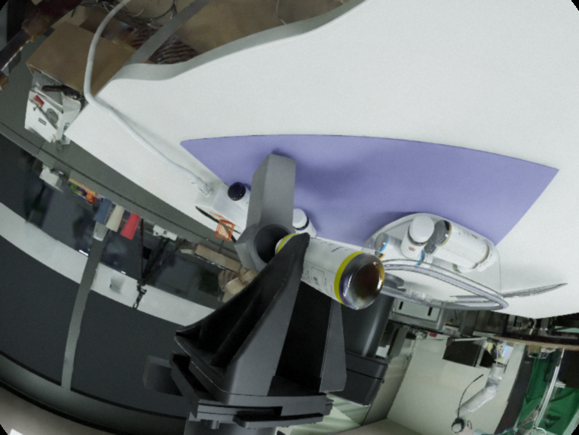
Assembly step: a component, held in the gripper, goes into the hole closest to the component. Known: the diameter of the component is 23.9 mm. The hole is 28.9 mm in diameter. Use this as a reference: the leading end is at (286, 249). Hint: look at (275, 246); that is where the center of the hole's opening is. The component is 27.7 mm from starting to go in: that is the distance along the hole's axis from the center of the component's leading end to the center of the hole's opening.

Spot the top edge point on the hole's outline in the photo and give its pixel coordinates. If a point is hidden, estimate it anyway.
(273, 226)
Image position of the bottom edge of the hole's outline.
(276, 265)
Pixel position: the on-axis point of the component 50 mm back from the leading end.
(336, 270)
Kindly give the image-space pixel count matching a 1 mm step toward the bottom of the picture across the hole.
1.3
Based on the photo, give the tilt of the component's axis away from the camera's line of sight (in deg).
30°
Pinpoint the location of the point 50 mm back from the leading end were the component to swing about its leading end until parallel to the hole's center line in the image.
(325, 247)
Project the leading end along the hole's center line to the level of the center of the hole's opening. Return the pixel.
(273, 250)
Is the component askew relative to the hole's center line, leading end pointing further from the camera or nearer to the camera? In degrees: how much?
nearer, 7°
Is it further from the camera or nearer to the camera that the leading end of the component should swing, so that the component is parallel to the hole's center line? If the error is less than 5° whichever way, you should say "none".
further
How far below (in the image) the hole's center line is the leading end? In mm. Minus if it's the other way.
2.9
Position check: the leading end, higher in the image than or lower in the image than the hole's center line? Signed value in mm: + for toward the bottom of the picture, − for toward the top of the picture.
2.9
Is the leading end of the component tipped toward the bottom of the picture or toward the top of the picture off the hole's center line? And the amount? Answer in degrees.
up, 13°
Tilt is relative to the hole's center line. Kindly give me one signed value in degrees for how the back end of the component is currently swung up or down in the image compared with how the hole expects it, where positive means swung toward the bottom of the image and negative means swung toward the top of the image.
+13°
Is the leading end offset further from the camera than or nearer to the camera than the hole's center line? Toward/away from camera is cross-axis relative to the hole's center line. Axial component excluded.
nearer
